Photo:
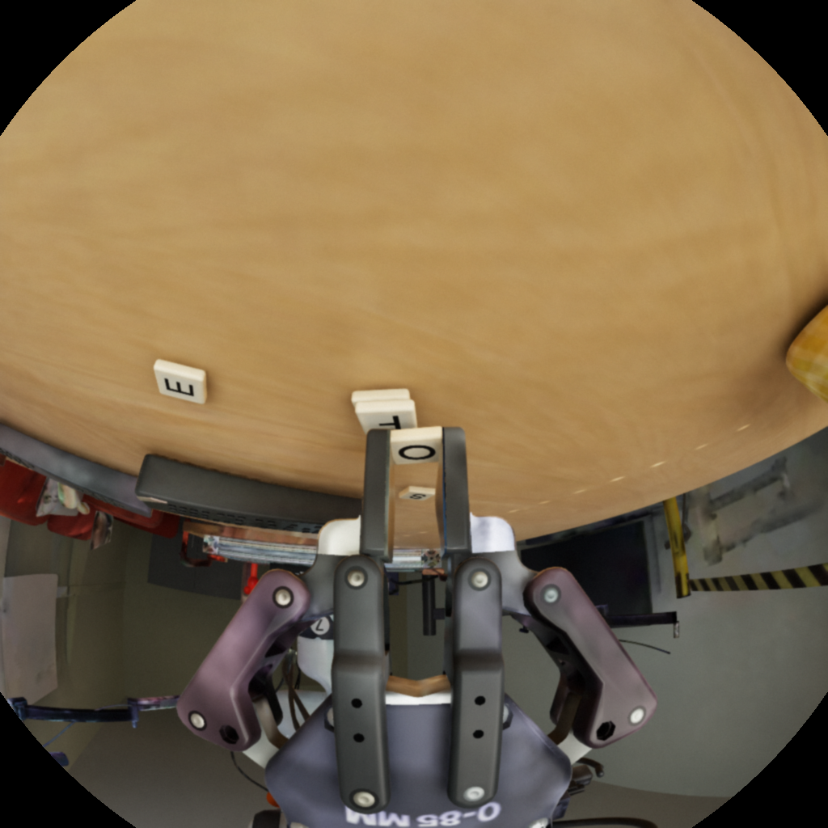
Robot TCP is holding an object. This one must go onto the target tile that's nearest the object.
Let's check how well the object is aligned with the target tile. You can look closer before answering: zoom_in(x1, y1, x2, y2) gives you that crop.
zoom_in(320, 310, 550, 540)
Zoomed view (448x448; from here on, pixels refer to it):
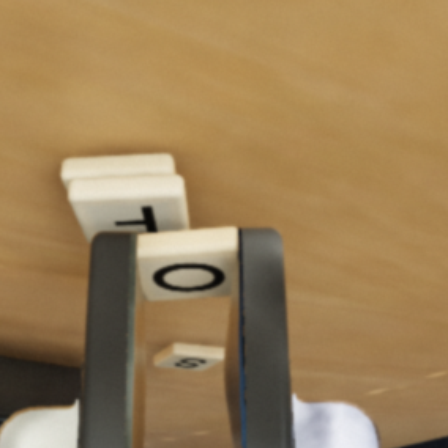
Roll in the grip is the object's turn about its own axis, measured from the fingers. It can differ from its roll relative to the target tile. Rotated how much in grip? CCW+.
+10°
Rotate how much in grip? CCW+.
-10°
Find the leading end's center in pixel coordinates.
[188, 255]
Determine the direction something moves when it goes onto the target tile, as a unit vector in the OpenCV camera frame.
[-0.01, -0.88, 0.47]
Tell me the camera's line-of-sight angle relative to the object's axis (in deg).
63
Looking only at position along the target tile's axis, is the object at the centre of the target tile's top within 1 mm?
No
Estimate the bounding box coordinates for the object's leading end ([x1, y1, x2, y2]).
[119, 222, 249, 282]
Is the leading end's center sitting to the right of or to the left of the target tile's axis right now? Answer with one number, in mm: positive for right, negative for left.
9
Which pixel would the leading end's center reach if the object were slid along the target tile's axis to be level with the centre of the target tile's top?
[187, 222]
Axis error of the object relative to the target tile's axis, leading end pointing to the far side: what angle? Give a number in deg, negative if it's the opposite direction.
4
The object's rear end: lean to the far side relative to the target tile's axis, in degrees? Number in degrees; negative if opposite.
-4
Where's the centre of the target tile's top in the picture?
[131, 222]
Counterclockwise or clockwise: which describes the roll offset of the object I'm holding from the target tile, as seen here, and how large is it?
Counterclockwise, 6°.
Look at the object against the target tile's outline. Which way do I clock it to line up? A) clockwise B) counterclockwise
A
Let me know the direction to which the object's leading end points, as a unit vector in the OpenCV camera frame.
[0.00, -0.85, 0.52]
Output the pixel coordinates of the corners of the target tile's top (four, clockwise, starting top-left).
[65, 198], [184, 193], [190, 243], [87, 247]
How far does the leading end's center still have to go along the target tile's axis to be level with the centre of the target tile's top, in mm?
6 mm
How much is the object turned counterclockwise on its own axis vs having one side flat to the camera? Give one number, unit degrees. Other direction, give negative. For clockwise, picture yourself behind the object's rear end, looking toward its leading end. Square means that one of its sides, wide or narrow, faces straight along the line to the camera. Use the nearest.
9
